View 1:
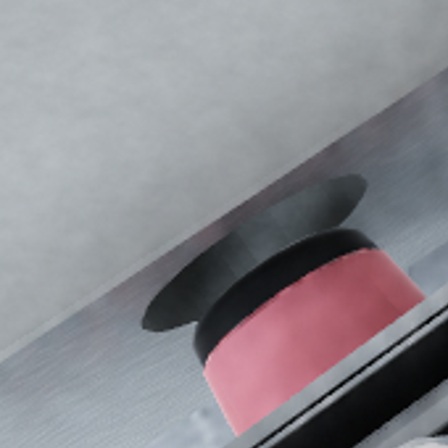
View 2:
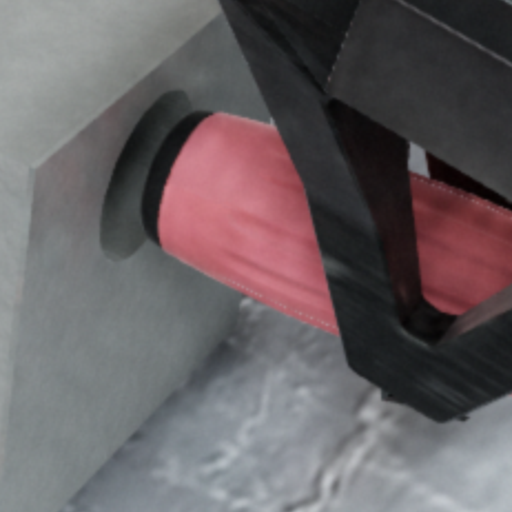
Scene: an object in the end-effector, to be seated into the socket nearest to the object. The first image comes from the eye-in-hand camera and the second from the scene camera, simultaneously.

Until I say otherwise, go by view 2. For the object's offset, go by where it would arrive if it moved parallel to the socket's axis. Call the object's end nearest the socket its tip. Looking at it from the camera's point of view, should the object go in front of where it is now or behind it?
behind

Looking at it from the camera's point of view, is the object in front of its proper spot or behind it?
front

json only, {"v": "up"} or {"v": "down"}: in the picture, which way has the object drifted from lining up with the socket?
{"v": "up"}

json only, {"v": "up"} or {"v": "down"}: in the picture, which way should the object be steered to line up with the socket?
{"v": "down"}
